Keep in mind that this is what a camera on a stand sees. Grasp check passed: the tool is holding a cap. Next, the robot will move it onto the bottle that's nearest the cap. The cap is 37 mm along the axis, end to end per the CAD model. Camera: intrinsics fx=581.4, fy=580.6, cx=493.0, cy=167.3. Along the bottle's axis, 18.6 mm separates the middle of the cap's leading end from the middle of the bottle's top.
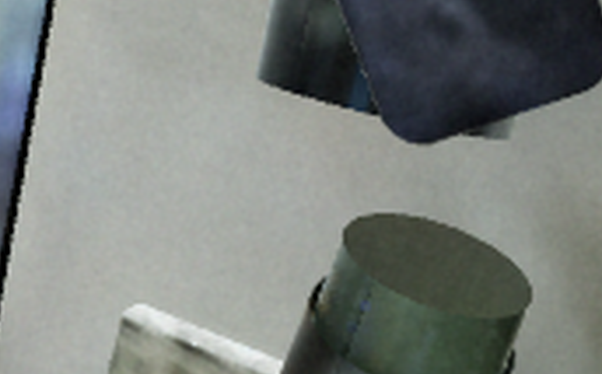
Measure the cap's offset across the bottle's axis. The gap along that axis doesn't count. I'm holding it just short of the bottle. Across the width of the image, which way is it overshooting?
To the left.
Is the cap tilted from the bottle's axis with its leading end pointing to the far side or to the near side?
Near side
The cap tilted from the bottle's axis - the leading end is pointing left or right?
Right
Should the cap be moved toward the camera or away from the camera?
away from the camera
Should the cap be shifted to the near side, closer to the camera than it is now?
No
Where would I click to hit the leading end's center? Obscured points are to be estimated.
(389, 107)
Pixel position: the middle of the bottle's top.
(440, 259)
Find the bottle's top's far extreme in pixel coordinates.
(446, 223)
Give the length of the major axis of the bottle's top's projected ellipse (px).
201 px
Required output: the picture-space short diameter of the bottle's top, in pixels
84 px
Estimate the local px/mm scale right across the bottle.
7.2
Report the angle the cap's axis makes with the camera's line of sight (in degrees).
86 deg
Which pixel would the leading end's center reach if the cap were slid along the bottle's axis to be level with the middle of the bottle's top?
(344, 240)
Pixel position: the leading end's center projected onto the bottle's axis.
(487, 136)
